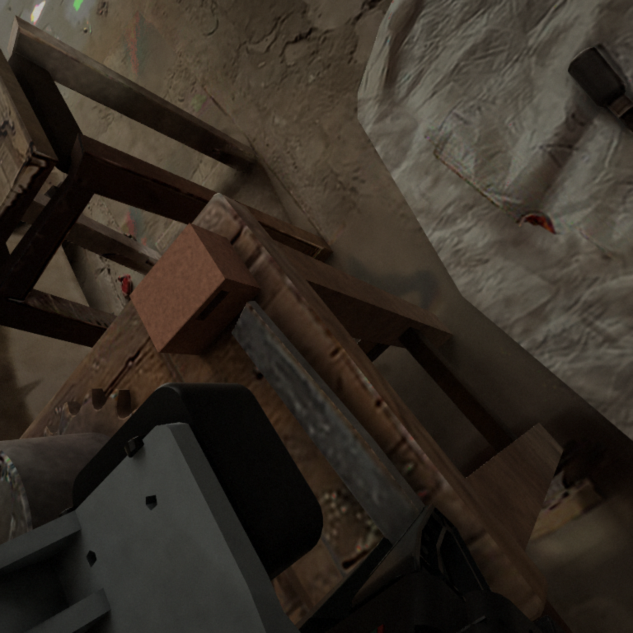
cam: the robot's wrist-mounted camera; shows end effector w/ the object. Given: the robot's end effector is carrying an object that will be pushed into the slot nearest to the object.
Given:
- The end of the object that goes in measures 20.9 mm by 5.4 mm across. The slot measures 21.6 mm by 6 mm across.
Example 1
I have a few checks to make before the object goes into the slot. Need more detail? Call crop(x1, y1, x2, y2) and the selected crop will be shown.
crop(120, 190, 380, 450)
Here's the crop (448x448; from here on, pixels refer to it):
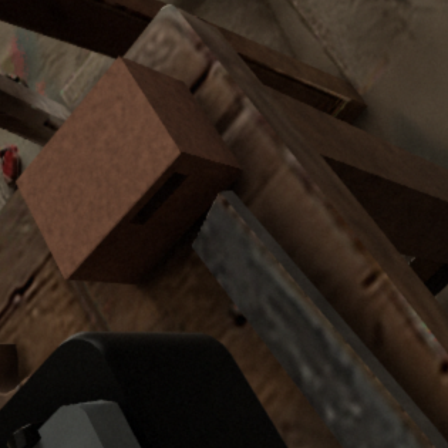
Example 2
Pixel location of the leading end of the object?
(210, 215)
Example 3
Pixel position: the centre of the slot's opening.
(158, 199)
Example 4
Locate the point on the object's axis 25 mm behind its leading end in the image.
(261, 279)
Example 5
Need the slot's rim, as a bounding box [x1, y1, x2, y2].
[128, 172, 188, 224]
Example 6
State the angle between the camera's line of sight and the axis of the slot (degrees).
57.1
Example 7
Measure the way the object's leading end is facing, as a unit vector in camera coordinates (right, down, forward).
[-0.61, -0.69, 0.38]
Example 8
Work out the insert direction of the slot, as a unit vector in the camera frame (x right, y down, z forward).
[-0.53, -0.74, 0.42]
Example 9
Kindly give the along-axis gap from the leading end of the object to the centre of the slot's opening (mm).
14.5
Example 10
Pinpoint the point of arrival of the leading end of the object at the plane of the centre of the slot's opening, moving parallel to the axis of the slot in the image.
(187, 179)
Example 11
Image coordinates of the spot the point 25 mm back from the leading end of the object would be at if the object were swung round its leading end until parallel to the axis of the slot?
(253, 284)
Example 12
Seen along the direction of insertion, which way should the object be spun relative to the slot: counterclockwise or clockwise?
It should be spun clockwise.
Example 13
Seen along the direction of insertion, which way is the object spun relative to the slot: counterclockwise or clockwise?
It's spun counterclockwise.
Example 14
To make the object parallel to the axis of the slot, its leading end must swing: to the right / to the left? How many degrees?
5.5° right
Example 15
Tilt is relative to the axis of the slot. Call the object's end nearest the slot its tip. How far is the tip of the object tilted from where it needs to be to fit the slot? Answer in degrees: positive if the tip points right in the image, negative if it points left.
-5.5°
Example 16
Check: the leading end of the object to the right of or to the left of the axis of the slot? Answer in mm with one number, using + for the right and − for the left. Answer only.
10.0
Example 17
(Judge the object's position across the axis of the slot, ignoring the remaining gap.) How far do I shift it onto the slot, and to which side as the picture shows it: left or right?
10.0 mm to the left
